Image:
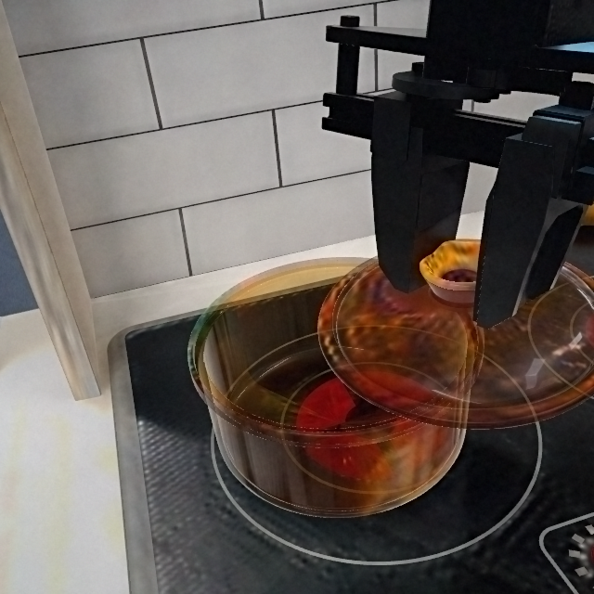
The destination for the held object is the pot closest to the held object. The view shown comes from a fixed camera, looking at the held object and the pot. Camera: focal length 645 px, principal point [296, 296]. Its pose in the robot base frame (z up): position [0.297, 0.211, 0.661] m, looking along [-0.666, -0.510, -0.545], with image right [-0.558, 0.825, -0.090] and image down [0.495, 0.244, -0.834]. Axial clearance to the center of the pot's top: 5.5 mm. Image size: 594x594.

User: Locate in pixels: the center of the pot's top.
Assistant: [333, 334]
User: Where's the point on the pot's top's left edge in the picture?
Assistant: [197, 333]
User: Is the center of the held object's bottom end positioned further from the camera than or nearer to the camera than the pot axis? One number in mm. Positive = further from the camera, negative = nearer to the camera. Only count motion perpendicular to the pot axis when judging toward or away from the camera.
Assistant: -1.0
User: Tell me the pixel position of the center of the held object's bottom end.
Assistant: [462, 321]
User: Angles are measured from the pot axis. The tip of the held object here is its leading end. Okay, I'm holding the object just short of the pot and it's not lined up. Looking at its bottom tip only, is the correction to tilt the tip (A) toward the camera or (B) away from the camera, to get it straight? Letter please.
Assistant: A
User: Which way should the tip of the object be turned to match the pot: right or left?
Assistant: Left
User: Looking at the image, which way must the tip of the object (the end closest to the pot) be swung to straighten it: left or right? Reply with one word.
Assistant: left
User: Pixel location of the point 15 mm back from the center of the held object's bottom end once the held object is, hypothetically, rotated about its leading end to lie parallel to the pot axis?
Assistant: [465, 276]
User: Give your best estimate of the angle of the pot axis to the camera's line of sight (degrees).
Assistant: 53
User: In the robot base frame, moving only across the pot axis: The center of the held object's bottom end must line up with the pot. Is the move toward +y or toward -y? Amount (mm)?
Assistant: 34.0 mm -y
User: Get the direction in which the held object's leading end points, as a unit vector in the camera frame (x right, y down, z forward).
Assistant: [0.12, 0.81, 0.58]
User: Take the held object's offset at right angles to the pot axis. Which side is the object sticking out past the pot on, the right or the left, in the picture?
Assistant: right
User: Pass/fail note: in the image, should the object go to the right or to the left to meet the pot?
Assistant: To the left
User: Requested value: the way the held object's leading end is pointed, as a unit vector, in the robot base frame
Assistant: [-0.06, 0.00, -1.00]
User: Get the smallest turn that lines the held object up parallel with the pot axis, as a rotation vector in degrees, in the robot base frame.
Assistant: [0, -3, 0]
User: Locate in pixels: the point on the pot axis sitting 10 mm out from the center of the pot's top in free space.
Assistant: [331, 306]
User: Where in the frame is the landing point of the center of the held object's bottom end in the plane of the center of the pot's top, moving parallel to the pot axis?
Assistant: [461, 336]
